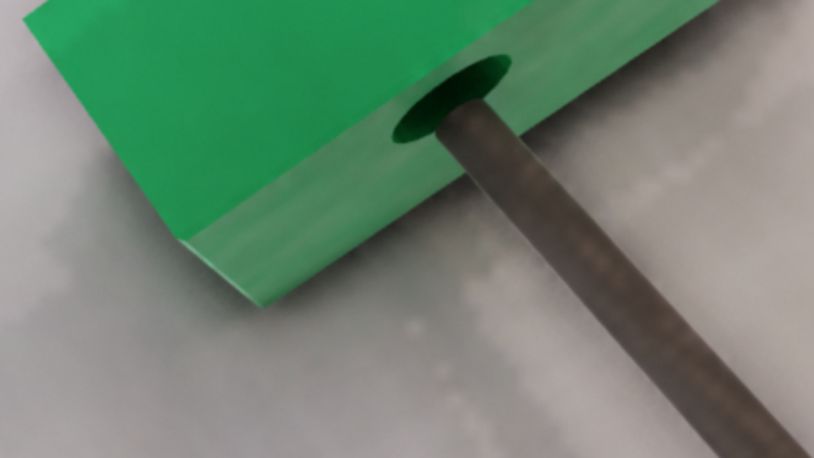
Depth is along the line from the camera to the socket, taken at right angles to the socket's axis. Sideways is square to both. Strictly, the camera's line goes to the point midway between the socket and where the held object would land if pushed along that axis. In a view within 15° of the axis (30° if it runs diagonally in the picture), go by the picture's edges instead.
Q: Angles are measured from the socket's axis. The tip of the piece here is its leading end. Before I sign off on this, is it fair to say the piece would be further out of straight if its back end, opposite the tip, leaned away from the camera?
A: No
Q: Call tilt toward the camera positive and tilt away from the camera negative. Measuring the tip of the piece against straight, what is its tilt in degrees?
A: -7°
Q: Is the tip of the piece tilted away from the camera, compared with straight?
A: Yes
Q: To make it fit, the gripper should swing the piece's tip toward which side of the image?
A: Right
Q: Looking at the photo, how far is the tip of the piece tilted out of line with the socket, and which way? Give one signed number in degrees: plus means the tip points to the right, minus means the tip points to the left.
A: -2°
